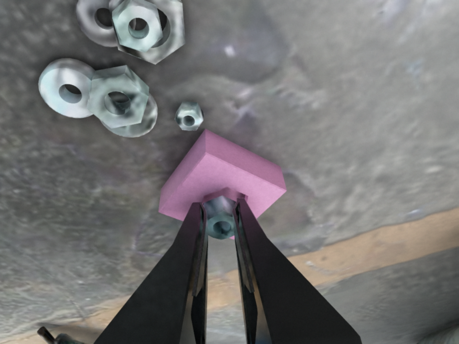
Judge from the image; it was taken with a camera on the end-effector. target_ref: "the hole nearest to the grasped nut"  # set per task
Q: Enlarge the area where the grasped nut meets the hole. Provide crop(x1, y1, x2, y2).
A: crop(180, 140, 290, 250)
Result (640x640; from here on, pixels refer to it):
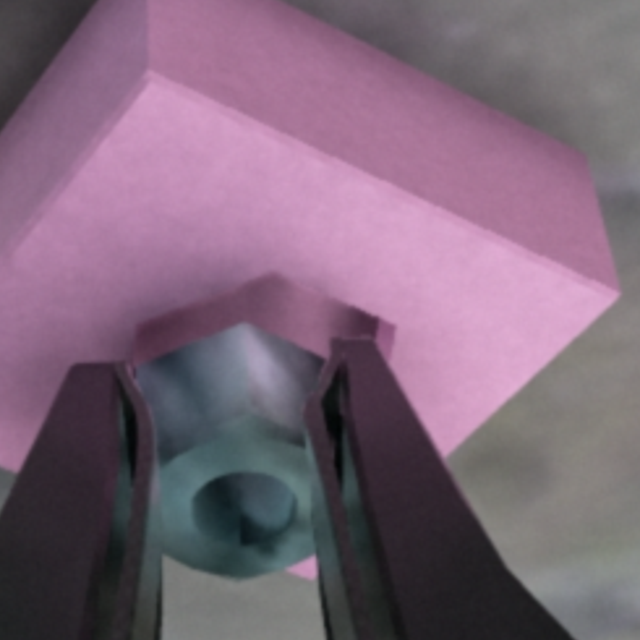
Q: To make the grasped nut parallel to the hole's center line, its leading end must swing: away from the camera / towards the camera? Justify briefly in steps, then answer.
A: If it were straight, the grasped nut would be seen about 49° from end-on
It's seen about 45° from end-on
Its back end leans 49 - 45 = 4° towards the camera, so its leading end points away from the camera
Answer: towards
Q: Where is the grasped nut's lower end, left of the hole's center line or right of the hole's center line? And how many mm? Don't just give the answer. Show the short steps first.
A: Leading end at (238, 402), hole at (260, 377)
Gap along the axis ≈ 2.6 mm
Pushed straight in, it lands at (236, 377)
Its miss has a component of 23.9 px left
Scale that way ≈ 12.7 px/mm
Offset = 23.9 / 12.7 = 1.9 mm
Answer: left, 1.9 mm
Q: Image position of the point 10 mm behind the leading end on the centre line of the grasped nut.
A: (243, 498)
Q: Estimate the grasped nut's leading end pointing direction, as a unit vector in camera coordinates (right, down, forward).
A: [-0.06, -0.62, 0.78]
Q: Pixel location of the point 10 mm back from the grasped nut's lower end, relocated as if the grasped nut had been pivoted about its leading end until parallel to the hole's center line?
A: (243, 505)
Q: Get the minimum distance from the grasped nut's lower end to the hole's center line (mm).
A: 1.9 mm
